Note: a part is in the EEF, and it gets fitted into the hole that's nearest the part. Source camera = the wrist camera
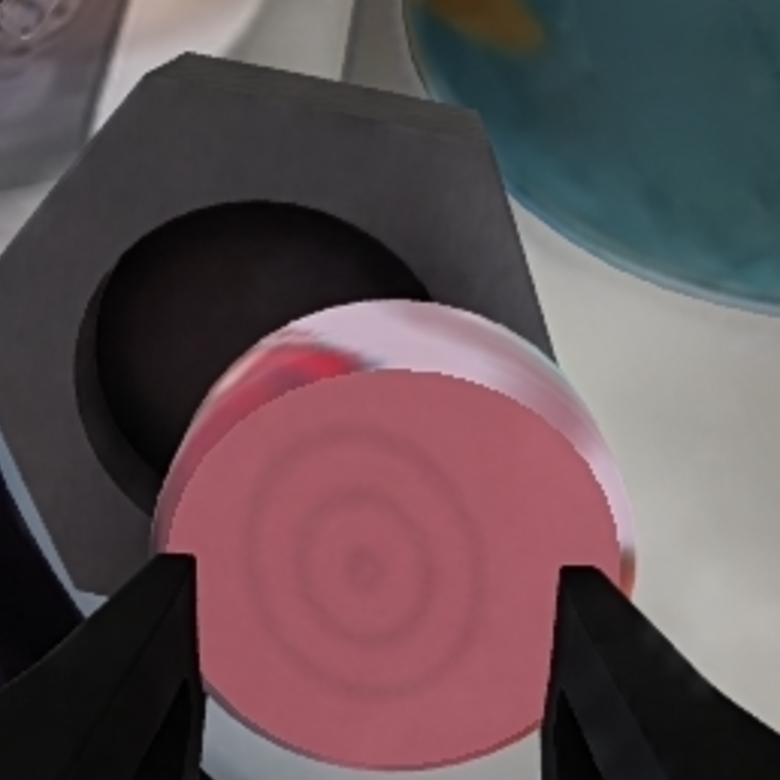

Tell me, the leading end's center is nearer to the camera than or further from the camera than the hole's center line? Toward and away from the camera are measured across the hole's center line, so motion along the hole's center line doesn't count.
Further
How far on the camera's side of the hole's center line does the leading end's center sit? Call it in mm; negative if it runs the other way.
-2.6
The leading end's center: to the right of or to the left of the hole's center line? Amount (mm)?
Right, 17.0 mm
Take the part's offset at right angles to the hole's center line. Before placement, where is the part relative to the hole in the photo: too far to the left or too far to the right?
It's too far to the right.
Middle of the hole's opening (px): (262, 390)
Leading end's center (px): (393, 505)
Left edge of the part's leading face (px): (181, 470)
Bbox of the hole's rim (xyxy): [73, 200, 457, 559]
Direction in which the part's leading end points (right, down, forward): [0.02, -0.24, 0.97]
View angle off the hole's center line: 23.4°
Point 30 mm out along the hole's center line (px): (227, 505)
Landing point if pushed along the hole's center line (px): (395, 431)
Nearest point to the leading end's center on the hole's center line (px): (241, 459)
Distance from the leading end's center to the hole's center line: 17.2 mm
